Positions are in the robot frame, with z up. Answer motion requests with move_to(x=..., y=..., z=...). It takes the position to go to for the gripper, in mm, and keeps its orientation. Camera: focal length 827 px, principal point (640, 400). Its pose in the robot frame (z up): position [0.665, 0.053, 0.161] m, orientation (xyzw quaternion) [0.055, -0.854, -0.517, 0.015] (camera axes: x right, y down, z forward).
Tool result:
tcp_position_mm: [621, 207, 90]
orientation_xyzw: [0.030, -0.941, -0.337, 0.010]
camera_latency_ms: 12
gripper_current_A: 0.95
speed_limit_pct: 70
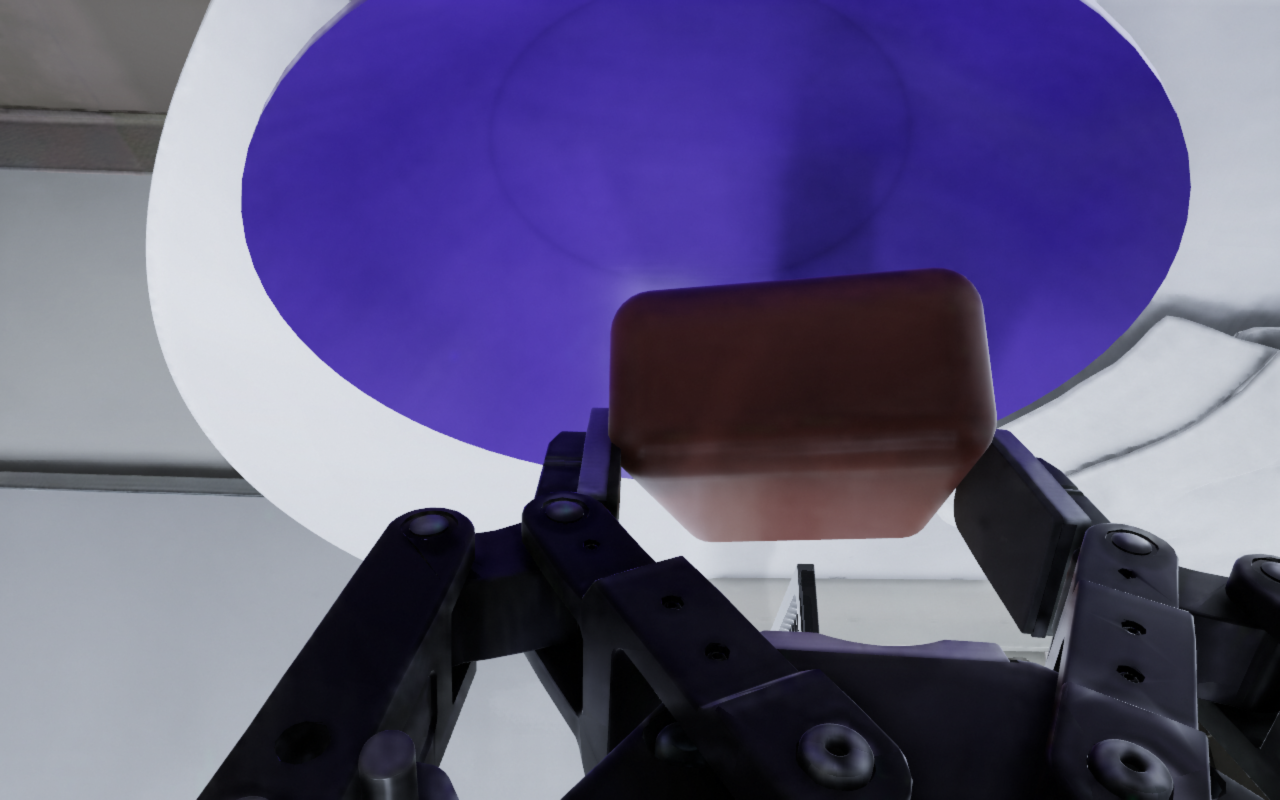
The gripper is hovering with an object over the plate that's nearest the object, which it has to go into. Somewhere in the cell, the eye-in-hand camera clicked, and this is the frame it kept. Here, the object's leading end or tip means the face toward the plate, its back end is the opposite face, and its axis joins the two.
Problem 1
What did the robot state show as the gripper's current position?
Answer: [621, 207, 90]
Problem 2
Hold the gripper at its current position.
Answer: move_to(x=621, y=207, z=90)
